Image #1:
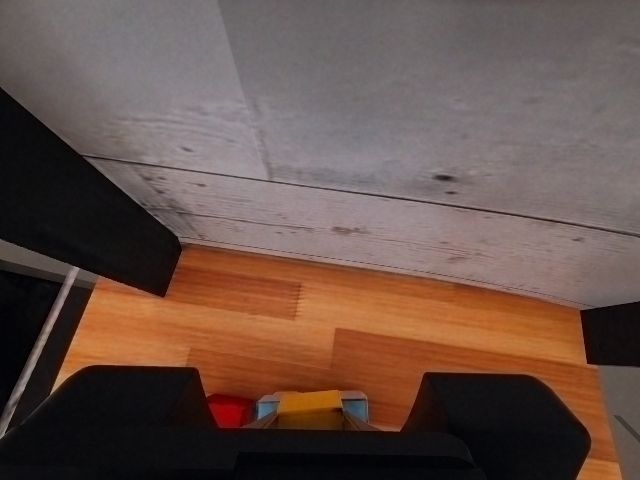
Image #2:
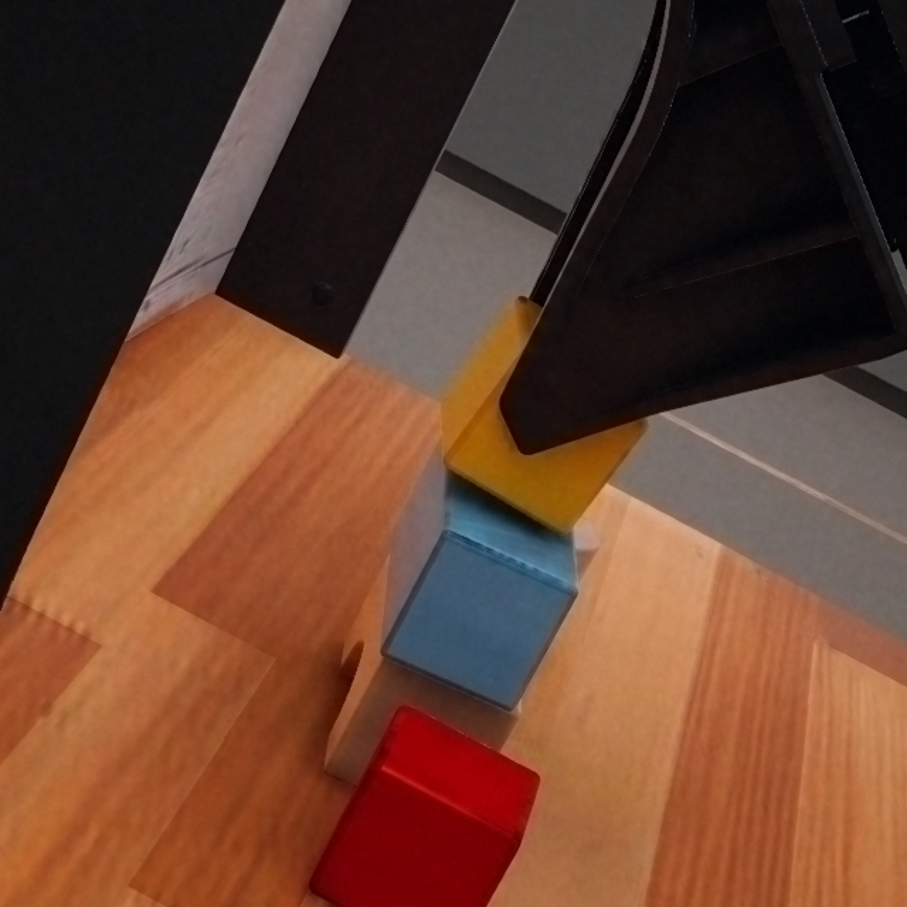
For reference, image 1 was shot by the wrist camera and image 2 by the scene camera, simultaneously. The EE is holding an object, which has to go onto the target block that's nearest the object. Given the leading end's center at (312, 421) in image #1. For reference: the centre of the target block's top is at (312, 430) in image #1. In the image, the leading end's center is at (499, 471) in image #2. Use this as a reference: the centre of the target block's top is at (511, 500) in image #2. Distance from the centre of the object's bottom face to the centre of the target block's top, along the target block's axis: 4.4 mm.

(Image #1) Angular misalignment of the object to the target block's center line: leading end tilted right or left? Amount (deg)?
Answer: 1° right
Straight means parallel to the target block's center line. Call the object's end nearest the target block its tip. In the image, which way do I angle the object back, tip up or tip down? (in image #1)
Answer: Tip down
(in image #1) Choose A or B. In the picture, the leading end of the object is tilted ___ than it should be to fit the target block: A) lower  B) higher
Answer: B
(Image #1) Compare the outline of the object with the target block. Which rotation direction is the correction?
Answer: Clockwise
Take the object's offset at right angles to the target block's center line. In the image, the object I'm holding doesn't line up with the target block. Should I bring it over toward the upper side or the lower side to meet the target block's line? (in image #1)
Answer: lower
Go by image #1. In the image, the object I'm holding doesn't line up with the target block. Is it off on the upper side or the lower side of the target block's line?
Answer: upper
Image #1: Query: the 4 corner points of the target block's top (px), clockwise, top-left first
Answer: (255, 401), (367, 398), (371, 461), (253, 465)
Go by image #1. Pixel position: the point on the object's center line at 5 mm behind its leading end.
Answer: (312, 425)
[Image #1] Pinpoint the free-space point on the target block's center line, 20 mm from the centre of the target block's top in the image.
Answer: (311, 441)
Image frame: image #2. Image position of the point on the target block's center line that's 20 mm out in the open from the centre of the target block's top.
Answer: (556, 415)
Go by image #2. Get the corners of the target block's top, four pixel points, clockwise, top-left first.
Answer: (449, 417), (572, 473), (581, 592), (443, 530)
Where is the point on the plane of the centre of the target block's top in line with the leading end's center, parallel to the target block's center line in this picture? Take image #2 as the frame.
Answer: (490, 489)
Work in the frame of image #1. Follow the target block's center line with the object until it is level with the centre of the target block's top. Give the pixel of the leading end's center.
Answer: (313, 420)
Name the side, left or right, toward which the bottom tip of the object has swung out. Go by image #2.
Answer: left
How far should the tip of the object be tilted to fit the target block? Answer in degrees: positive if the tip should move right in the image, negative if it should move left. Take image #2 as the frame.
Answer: +8°
